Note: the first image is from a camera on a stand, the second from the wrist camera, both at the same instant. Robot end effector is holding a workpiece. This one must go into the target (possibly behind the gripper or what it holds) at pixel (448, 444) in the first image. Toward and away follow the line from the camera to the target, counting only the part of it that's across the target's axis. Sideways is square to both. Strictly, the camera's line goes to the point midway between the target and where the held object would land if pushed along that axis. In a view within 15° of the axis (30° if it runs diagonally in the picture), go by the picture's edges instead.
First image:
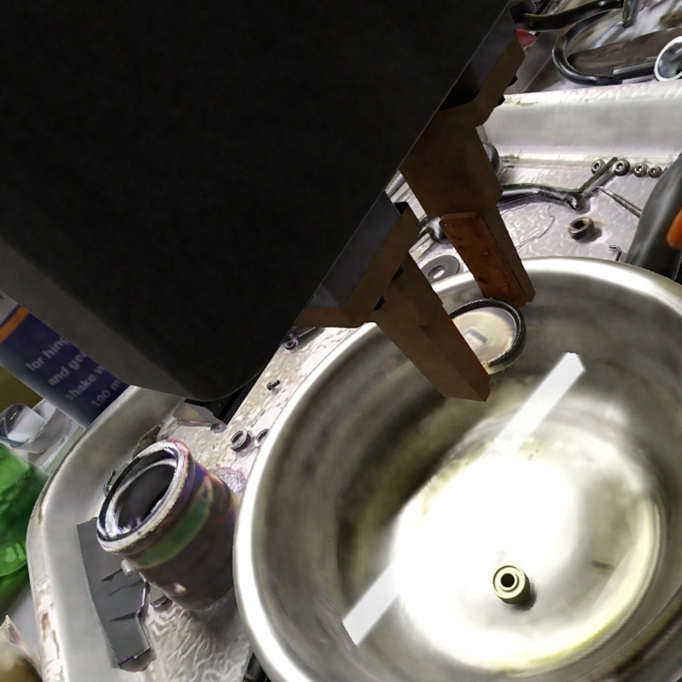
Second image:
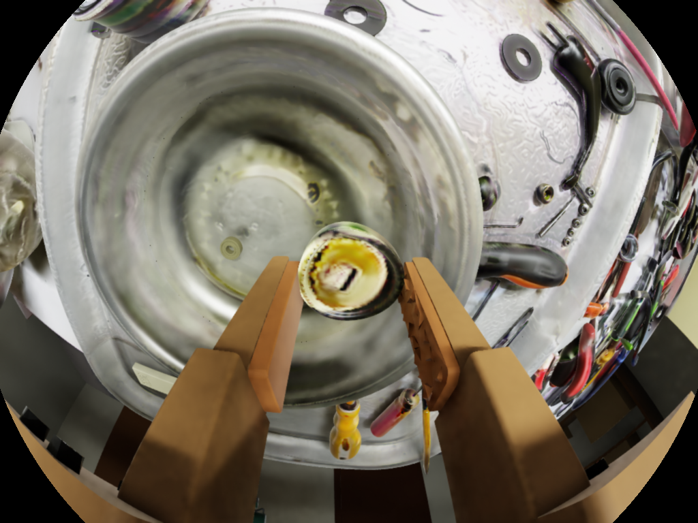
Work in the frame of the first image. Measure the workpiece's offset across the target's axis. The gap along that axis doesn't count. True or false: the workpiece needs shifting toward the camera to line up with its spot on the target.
True
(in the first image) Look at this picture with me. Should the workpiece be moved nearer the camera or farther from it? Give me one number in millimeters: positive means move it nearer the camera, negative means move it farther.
+23.3 mm
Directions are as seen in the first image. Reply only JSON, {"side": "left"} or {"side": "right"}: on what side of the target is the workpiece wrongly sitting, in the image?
{"side": "right"}
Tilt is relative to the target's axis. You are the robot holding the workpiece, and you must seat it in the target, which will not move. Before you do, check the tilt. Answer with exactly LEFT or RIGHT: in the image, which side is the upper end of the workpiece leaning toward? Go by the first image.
RIGHT
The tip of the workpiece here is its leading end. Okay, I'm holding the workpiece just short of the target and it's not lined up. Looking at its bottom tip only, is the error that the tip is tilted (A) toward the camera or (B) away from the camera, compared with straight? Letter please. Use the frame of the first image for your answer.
B
